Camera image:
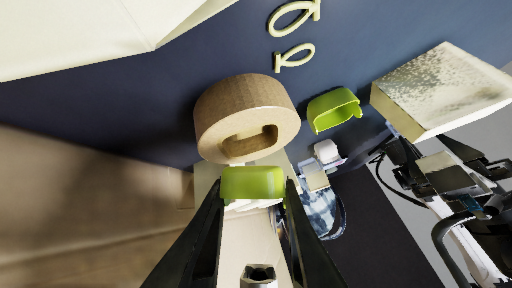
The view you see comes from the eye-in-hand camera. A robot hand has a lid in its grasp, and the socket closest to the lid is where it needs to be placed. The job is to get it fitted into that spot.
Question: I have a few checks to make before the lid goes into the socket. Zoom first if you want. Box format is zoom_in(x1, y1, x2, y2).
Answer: zoom_in(170, 100, 310, 240)
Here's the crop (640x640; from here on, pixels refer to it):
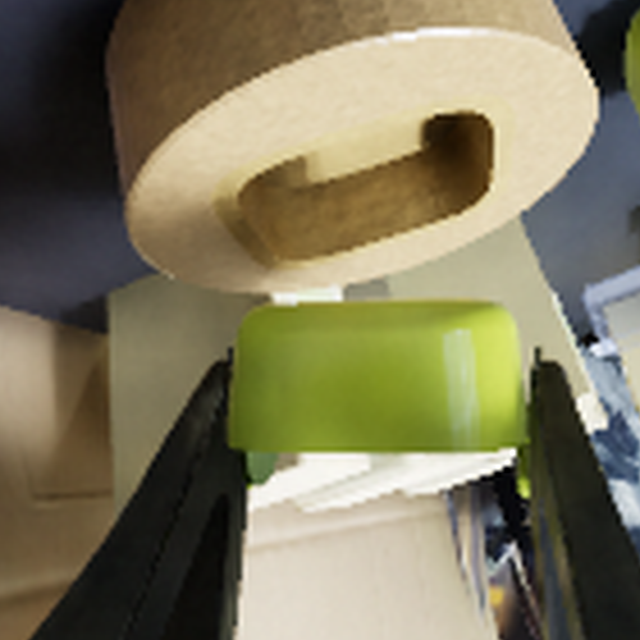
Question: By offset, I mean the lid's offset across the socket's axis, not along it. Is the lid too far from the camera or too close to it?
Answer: Too close to the camera, by 4.2 mm.
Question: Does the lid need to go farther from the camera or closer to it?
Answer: Farther from the camera, by 4.2 mm.
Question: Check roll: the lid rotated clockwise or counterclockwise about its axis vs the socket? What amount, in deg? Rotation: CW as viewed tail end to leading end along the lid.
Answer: Counterclockwise, 8 degrees
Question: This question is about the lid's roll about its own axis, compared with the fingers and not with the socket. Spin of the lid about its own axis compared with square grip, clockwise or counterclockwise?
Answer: Counterclockwise
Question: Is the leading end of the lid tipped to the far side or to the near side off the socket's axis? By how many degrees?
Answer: Near side, 16 degrees
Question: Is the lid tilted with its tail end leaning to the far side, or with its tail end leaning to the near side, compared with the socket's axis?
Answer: Far side
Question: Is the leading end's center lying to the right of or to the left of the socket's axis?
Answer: Left
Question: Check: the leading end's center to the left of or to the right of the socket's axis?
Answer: Left
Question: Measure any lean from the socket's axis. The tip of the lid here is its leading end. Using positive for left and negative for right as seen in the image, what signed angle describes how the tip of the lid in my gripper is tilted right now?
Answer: -16°
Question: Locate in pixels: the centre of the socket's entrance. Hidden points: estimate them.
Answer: x=375, y=195
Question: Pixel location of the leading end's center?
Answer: x=383, y=300
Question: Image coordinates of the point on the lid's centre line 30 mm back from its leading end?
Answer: x=387, y=485
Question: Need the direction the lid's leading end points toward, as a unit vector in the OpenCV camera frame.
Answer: [-0.02, -0.98, 0.17]
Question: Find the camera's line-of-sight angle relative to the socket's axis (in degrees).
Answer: 64 degrees
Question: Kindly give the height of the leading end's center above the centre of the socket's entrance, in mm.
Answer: 21.8 mm
